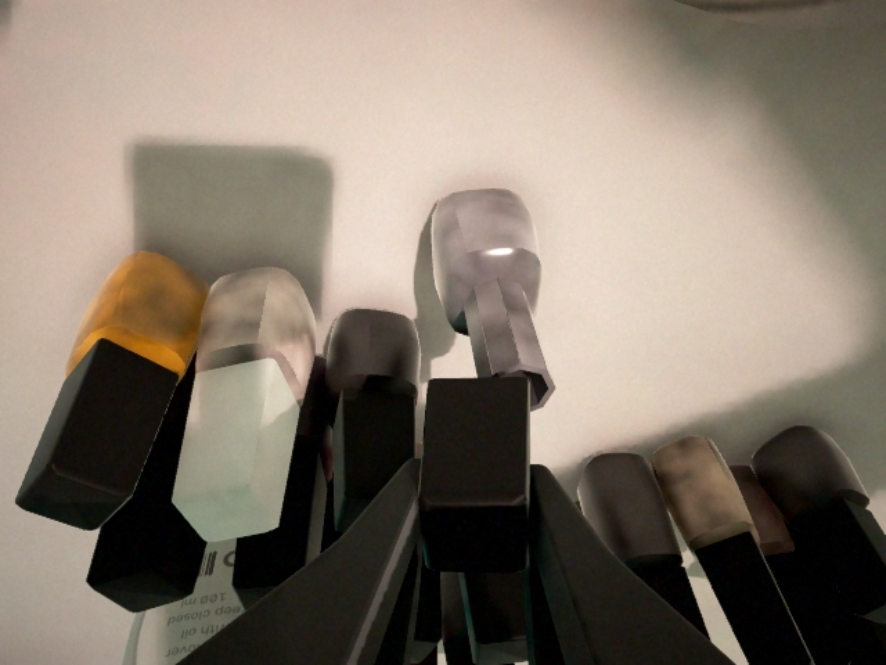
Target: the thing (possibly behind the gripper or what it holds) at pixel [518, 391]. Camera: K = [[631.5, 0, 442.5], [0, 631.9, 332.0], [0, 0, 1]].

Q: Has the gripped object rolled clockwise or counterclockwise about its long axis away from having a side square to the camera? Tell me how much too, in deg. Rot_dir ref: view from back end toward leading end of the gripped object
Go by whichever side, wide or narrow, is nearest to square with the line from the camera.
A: Counterclockwise, 5°

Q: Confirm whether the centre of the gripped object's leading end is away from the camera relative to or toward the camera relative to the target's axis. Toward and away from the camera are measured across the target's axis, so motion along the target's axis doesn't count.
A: Away

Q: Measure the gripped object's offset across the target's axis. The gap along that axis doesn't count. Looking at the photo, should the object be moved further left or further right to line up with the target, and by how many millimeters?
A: Further right, 9 mm

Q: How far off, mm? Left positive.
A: 9 mm

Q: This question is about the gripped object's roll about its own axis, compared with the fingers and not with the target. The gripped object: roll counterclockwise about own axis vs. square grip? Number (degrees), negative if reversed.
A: 5

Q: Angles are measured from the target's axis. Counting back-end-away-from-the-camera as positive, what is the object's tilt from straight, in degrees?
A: -14 degrees

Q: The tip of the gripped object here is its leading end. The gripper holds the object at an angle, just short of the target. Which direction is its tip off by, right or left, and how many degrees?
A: Right, 7 degrees

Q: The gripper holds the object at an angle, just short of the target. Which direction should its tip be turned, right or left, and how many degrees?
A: Left, 7 degrees
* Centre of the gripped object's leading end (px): [480, 419]
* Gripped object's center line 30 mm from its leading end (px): [474, 534]
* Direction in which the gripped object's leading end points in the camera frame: [0.08, -0.47, 0.88]
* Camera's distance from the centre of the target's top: 12.8 cm
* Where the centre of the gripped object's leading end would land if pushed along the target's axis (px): [477, 404]
